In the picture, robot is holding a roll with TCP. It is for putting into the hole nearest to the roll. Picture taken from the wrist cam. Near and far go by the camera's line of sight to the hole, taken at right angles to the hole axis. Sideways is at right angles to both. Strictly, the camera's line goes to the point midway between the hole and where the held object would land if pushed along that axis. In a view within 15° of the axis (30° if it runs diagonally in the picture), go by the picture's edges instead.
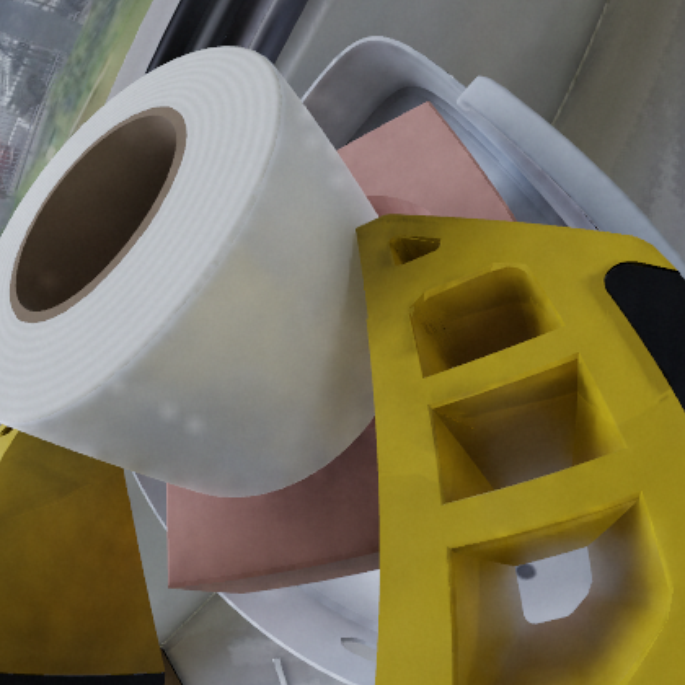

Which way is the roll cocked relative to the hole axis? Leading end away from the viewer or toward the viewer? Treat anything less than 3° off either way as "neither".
neither

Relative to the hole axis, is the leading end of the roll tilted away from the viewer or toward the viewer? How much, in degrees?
away, 1°

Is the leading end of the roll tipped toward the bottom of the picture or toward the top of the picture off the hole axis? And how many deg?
0°

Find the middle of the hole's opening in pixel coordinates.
[333, 303]

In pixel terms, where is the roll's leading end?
[251, 332]

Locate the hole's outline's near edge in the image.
[428, 388]

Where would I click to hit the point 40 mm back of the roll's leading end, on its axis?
[96, 213]

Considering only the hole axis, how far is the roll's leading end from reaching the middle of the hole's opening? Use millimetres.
21 mm

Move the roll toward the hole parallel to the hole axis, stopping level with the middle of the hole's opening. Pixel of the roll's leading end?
[302, 373]
